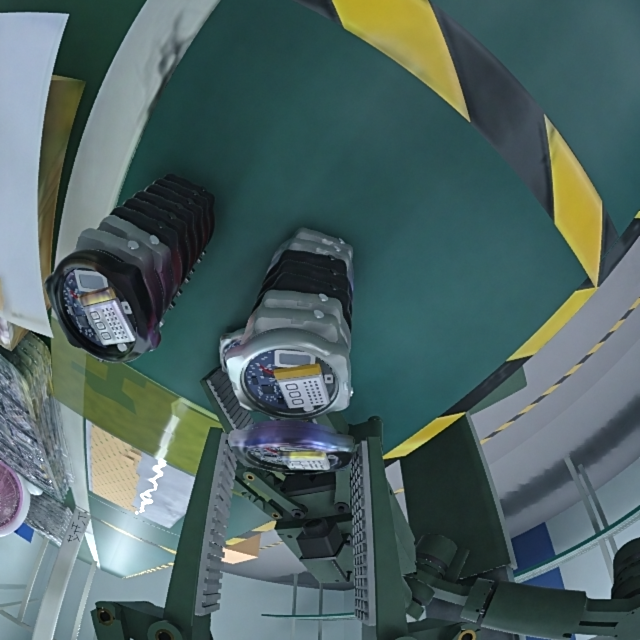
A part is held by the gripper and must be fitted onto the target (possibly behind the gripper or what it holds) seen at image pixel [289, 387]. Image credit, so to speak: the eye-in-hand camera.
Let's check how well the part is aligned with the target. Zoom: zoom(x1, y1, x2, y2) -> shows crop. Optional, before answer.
zoom(140, 300, 340, 500)
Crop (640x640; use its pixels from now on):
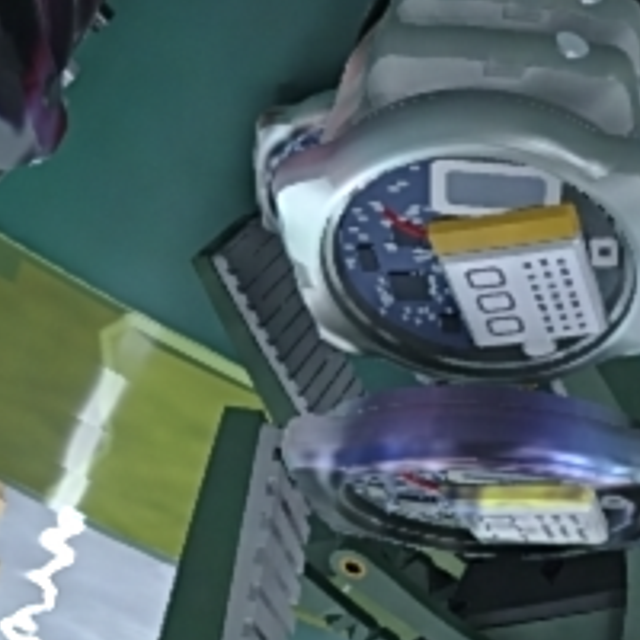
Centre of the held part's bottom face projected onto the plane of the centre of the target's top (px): [497, 384]
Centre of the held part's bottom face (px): [491, 447]
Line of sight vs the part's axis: 70 degrees
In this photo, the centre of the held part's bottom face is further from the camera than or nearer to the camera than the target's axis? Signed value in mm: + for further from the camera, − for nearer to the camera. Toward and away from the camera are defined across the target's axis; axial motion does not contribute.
19.3
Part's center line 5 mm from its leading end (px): [489, 485]
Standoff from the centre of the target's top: 10.2 mm
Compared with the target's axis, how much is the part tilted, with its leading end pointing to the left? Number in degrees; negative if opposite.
2
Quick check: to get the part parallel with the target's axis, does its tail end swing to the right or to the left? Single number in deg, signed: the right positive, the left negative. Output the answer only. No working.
-2
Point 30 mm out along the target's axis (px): [449, 497]
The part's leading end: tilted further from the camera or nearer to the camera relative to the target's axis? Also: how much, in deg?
15 degrees nearer
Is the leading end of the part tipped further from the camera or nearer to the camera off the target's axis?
Nearer
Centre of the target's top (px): [476, 281]
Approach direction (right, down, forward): [0.02, -0.55, 0.83]
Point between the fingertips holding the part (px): [492, 474]
